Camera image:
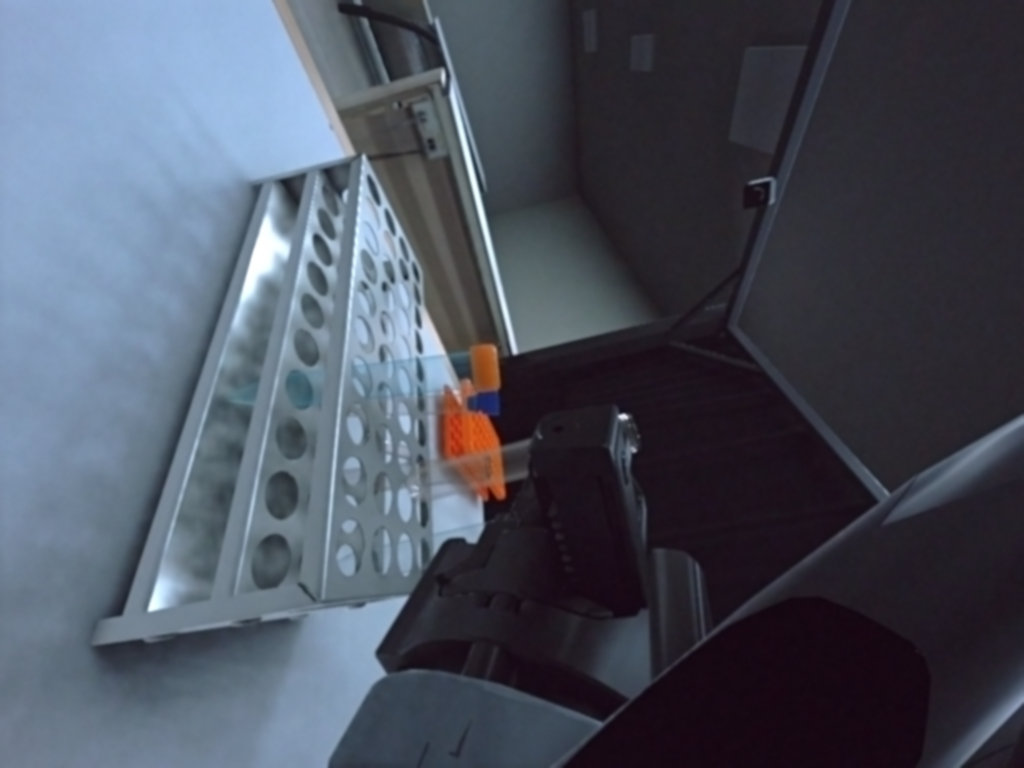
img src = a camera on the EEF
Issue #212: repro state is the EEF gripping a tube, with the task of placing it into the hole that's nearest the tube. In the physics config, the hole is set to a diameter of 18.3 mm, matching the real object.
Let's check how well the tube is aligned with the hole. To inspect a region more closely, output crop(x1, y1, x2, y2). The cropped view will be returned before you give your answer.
crop(320, 390, 530, 600)
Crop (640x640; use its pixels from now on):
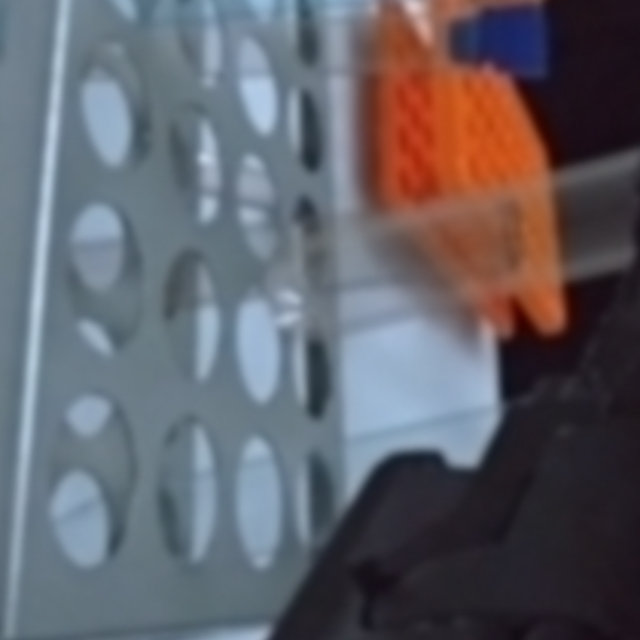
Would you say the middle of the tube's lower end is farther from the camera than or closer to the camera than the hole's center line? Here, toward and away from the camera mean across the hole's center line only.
farther
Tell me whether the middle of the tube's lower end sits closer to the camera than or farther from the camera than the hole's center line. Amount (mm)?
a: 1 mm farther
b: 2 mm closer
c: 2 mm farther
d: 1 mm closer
c
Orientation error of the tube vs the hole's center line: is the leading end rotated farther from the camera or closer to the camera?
farther
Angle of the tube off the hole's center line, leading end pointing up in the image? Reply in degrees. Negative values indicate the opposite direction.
-3
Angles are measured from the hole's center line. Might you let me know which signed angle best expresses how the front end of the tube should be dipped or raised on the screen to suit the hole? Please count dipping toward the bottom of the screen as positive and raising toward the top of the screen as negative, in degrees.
-3°
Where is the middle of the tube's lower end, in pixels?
(270,298)
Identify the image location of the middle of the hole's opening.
(194,314)
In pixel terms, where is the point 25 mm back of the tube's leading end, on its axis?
(432,258)
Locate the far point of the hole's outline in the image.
(222,309)
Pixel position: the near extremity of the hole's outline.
(163,320)
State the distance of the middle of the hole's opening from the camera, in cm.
17.3 cm
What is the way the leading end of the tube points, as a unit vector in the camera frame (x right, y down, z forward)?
[-0.96, 0.27, 0.13]
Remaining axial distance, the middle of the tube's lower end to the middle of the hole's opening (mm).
11 mm
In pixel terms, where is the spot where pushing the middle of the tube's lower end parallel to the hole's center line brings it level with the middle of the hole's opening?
(199,311)
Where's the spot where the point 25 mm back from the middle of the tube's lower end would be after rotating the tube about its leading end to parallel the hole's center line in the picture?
(437,267)
